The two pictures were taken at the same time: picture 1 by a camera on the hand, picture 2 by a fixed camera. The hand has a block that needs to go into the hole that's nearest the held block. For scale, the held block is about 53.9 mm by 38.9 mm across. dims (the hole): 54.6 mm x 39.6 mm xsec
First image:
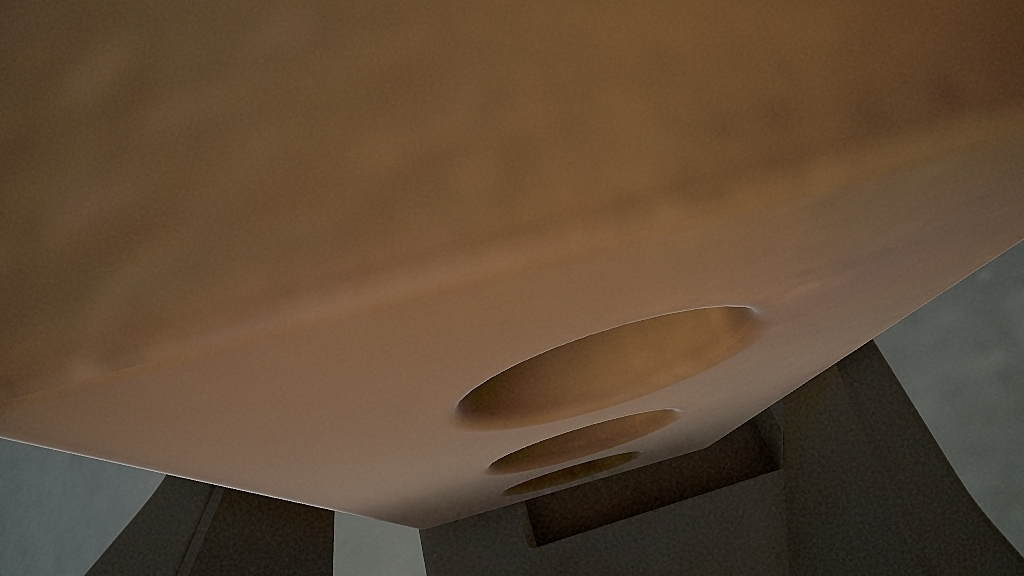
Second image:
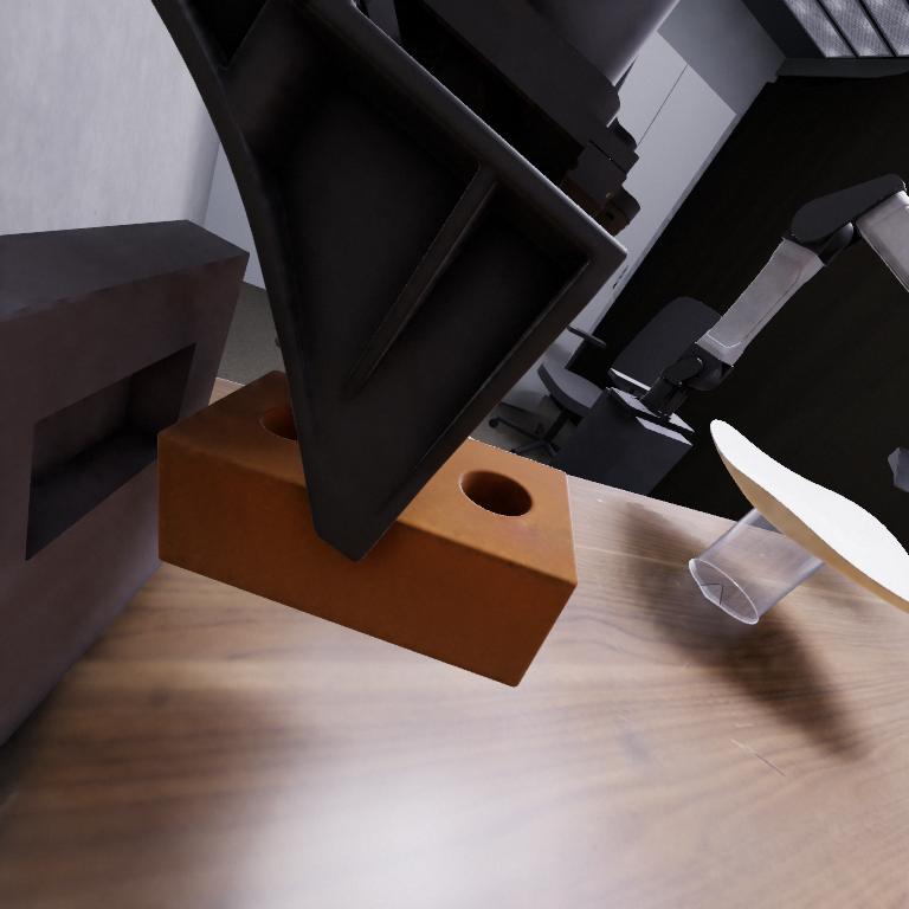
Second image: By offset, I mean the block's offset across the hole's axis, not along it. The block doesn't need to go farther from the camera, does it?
No, it doesn't.

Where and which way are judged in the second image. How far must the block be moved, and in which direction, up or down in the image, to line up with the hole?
7.1 mm down

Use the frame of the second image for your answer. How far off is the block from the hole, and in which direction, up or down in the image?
7.1 mm up

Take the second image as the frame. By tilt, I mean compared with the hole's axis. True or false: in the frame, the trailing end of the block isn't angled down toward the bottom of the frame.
True

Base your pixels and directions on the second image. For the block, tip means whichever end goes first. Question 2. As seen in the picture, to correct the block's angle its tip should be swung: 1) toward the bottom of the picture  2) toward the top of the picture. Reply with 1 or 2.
2

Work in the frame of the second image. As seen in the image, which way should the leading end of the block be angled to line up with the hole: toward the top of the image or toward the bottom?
top

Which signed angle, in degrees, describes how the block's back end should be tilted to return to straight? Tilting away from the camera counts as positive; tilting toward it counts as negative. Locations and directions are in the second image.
+12°
